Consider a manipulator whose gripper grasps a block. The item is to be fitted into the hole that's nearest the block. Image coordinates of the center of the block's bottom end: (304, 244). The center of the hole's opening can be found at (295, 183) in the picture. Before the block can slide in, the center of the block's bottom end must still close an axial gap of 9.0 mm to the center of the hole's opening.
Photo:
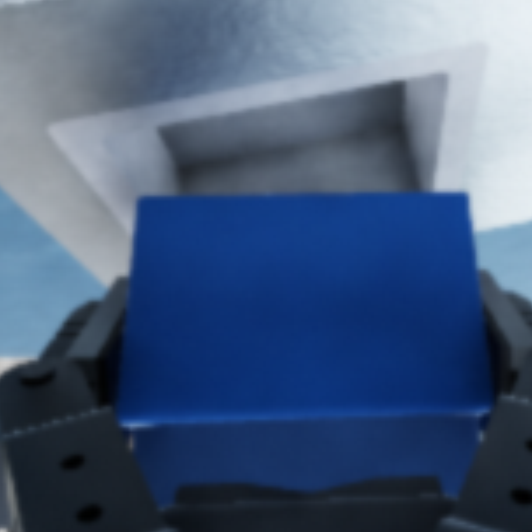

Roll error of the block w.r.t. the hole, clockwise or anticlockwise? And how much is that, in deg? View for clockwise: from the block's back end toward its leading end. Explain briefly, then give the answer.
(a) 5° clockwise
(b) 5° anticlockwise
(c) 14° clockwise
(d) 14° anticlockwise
Across its leading end, its midline runs from (164, 247) to (441, 241)
Matched to the hole, that would run from (167, 251) to (443, 237)
So it's rolled about 5° clockwise
Answer: a
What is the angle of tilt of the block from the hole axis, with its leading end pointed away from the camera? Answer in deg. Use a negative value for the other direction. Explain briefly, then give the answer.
If it were straight, the block would be seen about 68° from end-on
It's seen about 72° from end-on
Its back end leans 72 - 68 = 4° further from the camera, so its leading end points nearer to the camera
Answer: -4
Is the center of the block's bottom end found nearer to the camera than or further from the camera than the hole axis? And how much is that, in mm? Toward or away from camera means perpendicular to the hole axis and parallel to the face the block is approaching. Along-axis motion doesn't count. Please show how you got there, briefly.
Leading end at (304, 244), hole at (295, 183)
Gap along the axis ≈ 9.0 mm
Pushed straight in, it lands at (298, 209)
Its miss has a component of 26.0 px further from the camera
Scale that way ≈ 1.96 px/mm
Offset = 26.0 / 1.96 = 13.3 mm
Answer: Further, 13.3 mm
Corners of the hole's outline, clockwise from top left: (97, 137), (450, 69), (429, 214), (185, 264)
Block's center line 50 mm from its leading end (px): (308, 488)
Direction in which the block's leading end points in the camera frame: [-0.04, -0.90, 0.43]
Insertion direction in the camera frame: [-0.20, -0.85, 0.49]
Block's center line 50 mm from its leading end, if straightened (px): (348, 482)
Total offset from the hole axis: 13.3 mm
